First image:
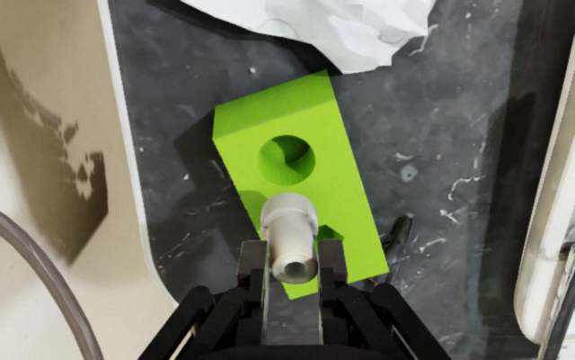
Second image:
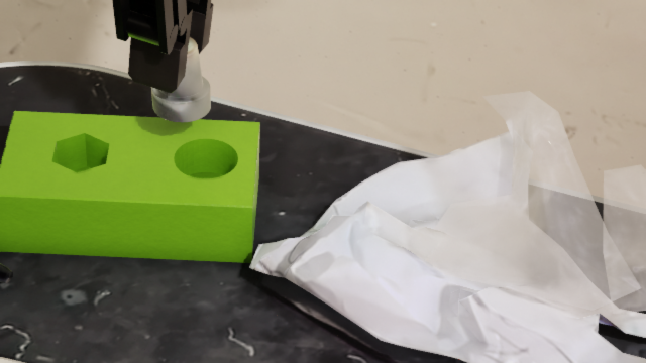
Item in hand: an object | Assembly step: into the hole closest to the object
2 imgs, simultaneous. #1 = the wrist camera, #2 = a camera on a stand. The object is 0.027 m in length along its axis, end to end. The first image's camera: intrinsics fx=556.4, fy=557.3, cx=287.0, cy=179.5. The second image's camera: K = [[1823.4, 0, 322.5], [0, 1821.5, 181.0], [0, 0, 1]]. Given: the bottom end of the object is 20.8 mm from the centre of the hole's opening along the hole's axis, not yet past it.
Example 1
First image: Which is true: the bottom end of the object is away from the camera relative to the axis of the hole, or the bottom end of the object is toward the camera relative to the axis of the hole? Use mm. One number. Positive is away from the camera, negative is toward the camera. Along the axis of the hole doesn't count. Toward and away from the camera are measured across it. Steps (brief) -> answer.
The first image: leading end at (288, 214), hole at (285, 161)
The second image: leading end at (181, 106), hole at (206, 158)
Let g be the gap along the axis, d the offset away from the first image's camera, and s the offset to the right in the first image
s ≈ -1.0 mm
In the first image it looks 19.1 mm out along the axis: 0.55 g + 0.84 d = 19.1
In the second image it looks 18.3 mm out along the axis: 0.76 g + 0.2 d - 0.62 s = 18.3
Solving: g = 20.9 mm, d = 9.1 mm
=> 9.1

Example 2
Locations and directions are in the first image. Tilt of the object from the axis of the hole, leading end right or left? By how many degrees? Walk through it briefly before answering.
Leading end at (288, 214)
20 mm back along its center line: (288, 252)
If it were straight, that would be at (293, 251)
The difference has a component of 4.6 px left
At about 3.02 px/mm, that's 4.6 / 3.02 = 1.5 mm
Its rear end leans asin(1.5 / 20) = 4° that way, so its leading end points right
=> Right, 4°

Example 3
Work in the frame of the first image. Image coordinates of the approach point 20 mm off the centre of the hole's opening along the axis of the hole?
(289, 192)

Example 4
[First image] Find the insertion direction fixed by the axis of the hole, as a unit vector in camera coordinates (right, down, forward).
[-0.06, -0.57, 0.82]

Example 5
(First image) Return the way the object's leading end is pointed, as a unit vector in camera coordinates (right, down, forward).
[0.01, -0.58, 0.81]

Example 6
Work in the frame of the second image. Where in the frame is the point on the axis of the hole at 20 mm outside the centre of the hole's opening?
(205, 115)

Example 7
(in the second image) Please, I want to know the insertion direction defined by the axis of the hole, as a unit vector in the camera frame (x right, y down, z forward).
[-0.04, 0.75, 0.66]

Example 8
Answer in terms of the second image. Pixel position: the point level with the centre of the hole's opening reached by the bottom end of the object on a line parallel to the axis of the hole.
(182, 151)

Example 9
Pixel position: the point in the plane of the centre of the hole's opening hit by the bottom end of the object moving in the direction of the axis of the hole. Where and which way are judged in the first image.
(285, 181)

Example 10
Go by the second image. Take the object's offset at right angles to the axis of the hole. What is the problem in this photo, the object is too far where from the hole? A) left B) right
A

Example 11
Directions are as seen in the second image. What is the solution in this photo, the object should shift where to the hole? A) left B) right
B
